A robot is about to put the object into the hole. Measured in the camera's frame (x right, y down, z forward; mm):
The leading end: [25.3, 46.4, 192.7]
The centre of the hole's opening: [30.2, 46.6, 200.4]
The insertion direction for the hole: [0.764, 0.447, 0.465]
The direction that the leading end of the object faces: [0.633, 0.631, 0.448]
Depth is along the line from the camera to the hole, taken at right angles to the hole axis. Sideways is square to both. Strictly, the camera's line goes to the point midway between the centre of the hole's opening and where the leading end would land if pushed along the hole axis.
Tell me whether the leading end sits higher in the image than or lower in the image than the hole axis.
lower

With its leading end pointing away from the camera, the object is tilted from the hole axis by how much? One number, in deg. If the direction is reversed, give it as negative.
+2

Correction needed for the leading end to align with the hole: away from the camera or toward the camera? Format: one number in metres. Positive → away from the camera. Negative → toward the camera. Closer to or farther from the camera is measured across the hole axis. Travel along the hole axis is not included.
+0.0043

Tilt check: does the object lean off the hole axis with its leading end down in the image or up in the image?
down
